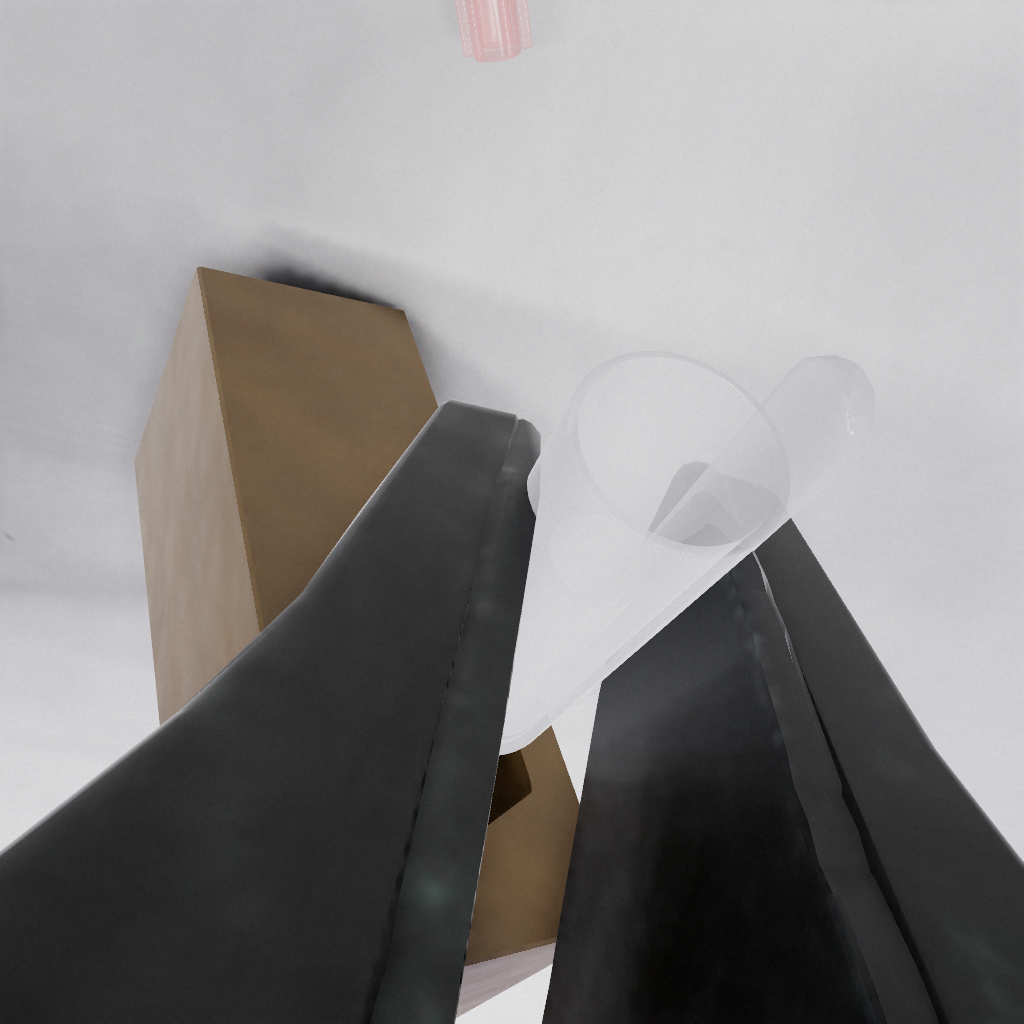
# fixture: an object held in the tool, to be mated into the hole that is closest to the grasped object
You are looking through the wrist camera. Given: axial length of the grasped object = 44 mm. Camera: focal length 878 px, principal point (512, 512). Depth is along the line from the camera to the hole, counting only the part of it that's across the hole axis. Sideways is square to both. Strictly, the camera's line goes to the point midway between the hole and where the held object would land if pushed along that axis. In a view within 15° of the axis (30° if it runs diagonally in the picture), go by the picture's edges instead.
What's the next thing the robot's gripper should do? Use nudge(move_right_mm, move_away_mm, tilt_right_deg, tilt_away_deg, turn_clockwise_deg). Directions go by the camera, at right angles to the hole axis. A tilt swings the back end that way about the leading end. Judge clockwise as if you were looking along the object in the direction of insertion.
nudge(1.6, 0.3, 1, 20, 0)
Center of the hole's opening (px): (447, 768)
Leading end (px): (507, 683)
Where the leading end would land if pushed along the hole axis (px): (434, 758)
